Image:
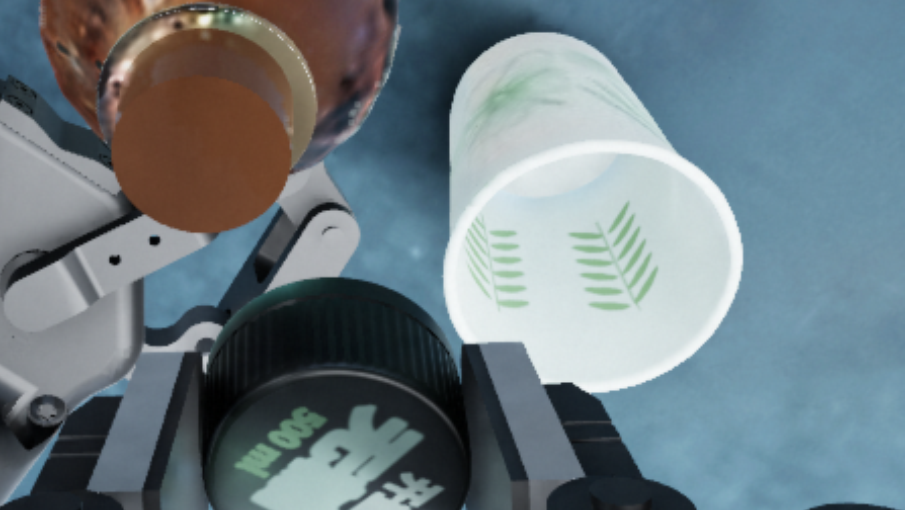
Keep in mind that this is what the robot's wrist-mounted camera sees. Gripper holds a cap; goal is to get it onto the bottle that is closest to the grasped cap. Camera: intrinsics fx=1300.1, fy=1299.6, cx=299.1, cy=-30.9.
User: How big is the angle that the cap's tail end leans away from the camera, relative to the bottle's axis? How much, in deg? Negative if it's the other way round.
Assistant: -1

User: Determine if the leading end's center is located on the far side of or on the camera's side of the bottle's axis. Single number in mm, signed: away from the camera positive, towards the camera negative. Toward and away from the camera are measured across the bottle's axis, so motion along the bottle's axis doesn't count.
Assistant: 12.9

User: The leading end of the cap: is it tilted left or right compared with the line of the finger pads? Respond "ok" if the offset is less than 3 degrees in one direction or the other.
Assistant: ok

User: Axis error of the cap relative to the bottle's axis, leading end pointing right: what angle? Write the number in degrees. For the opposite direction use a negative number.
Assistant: -1

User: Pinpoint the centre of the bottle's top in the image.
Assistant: (200, 156)

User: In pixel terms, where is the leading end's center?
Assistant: (331, 381)

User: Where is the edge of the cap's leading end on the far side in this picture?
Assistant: (321, 480)

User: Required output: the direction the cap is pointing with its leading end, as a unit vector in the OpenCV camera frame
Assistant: [0.01, -0.36, 0.93]

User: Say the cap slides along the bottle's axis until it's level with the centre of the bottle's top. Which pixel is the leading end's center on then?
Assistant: (330, 245)
